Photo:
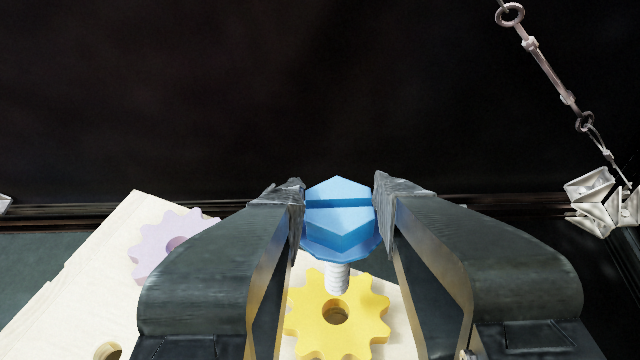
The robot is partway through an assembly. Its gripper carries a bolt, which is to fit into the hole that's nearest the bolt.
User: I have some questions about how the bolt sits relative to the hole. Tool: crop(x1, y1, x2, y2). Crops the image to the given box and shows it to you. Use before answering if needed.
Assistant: crop(260, 220, 390, 350)
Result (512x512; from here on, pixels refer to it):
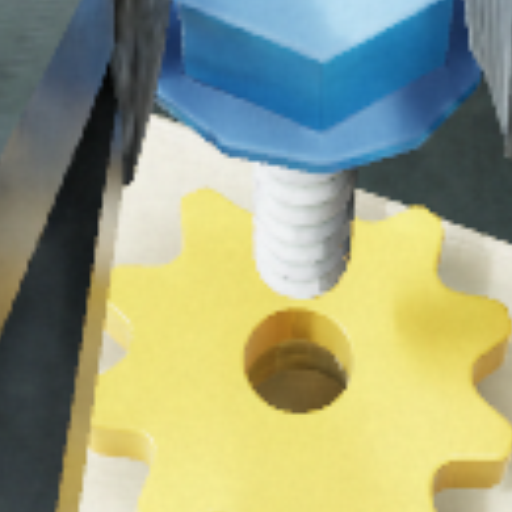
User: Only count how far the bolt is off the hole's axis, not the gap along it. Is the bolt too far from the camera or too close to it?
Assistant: Too far from the camera, by 4 mm.
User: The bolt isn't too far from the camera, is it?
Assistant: Yes, it is.
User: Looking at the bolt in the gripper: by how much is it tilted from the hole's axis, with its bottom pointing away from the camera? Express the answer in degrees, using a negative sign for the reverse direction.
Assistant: -1
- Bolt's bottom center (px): [303, 255]
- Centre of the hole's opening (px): [298, 359]
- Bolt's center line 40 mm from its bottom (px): [308, 55]
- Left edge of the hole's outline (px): [243, 355]
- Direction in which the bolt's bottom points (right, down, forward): [0.02, 0.67, 0.74]
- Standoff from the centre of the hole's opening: 19 mm
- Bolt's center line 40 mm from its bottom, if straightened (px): [312, 60]
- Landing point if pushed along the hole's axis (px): [299, 327]
